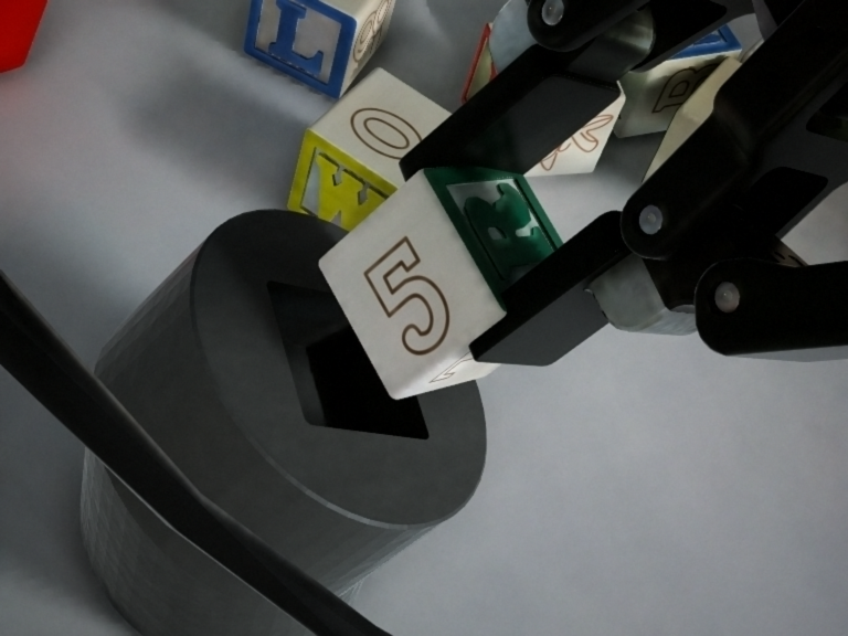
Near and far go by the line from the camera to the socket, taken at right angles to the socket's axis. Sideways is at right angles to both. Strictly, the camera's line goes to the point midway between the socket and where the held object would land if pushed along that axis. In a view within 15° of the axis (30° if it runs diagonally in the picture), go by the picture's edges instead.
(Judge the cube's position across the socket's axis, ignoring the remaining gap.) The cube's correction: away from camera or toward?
Toward the camera.
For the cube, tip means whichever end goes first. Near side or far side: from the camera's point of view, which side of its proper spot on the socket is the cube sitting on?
Far side
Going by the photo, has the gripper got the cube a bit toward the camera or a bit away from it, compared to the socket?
A bit away from the camera, 3.3 mm.
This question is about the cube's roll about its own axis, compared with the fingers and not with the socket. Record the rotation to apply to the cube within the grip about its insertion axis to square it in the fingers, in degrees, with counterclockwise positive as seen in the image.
-13°
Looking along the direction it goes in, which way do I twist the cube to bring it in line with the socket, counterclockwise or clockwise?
Twist it 18° clockwise.
